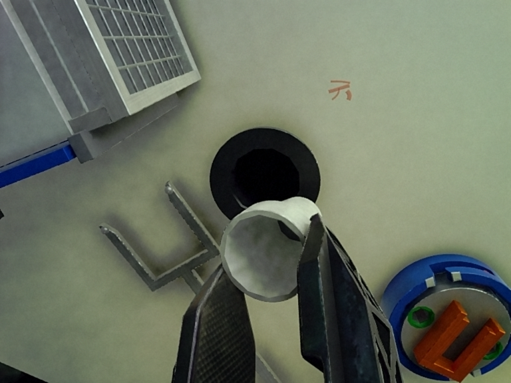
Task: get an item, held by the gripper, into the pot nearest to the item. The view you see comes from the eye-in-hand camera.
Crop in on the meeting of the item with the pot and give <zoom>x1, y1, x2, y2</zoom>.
<zoom>170, 120, 390, 340</zoom>
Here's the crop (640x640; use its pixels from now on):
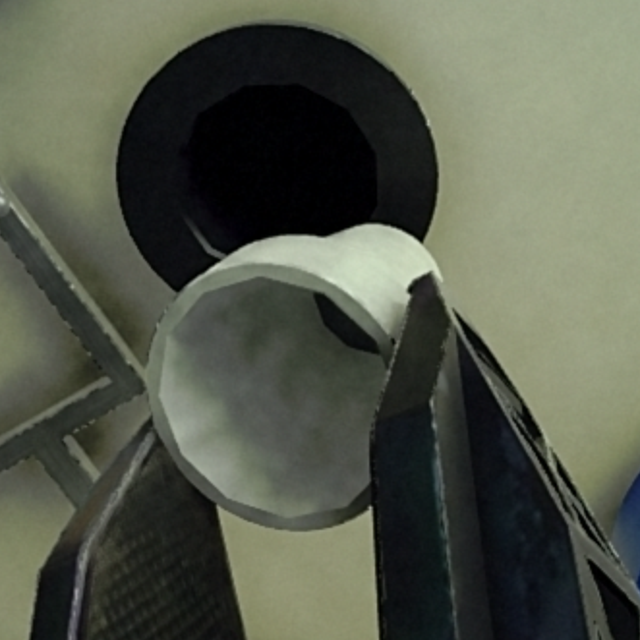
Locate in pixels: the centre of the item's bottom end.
(377, 290)
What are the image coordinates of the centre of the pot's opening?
(275, 182)
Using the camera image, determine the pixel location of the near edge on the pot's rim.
(278, 86)
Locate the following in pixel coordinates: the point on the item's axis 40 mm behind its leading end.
(286, 387)
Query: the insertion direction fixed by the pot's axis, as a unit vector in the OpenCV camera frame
[0.07, -0.35, 0.93]
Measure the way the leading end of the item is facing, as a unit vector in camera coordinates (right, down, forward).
[0.36, -0.22, 0.90]
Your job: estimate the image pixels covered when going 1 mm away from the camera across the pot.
6.1
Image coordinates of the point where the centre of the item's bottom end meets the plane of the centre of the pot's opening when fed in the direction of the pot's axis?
(375, 256)
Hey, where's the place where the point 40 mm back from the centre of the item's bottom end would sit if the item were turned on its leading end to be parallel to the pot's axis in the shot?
(385, 431)
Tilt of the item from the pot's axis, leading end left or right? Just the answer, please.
Right
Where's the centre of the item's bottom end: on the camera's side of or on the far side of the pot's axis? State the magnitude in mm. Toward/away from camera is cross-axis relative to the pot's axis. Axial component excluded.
Far side, 11 mm
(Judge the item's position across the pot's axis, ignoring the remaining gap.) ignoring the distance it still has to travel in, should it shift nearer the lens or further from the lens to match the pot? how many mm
nearer the lens, 11 mm
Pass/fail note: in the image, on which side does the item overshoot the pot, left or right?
Right
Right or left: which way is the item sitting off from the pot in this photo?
right
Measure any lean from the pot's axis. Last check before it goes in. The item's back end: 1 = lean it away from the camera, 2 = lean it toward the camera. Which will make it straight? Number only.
1
